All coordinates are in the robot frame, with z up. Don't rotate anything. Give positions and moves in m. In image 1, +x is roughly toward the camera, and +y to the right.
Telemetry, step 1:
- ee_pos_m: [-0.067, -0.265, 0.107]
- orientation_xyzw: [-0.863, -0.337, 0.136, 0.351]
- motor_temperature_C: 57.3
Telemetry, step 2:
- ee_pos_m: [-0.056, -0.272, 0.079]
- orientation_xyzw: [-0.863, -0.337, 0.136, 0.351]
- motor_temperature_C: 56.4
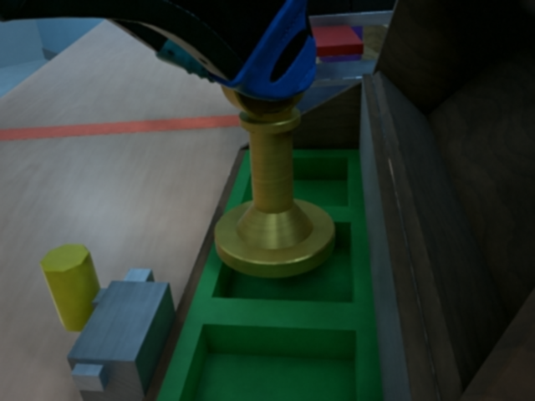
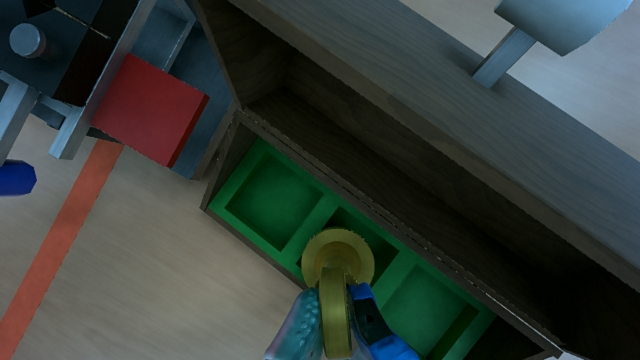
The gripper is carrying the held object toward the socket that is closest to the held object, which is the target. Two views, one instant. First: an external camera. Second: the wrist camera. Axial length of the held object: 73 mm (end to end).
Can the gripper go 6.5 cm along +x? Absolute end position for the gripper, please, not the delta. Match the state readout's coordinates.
[0.009, -0.272, 0.079]
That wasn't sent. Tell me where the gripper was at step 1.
[-0.067, -0.265, 0.107]
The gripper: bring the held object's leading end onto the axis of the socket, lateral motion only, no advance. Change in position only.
[0.003, 0.004, 0.000]
